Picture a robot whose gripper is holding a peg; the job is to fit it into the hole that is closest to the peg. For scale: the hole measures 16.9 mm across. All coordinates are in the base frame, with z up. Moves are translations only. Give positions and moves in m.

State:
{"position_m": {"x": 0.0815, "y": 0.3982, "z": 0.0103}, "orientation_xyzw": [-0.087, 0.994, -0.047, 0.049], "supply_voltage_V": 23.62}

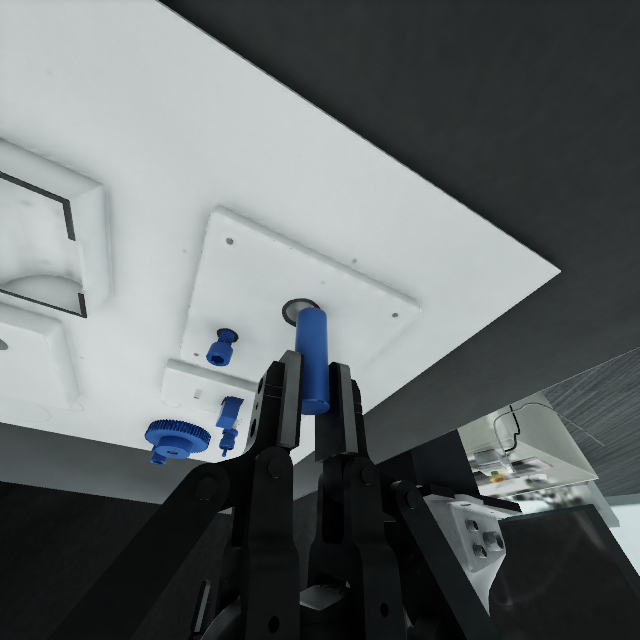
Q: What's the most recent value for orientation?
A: [-0.087, 0.994, -0.047, 0.049]
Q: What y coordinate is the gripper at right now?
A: 0.3982
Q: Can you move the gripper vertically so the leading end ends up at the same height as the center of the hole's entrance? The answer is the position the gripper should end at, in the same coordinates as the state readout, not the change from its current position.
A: {"x": 0.0815, "y": 0.3982, "z": 0.0065}
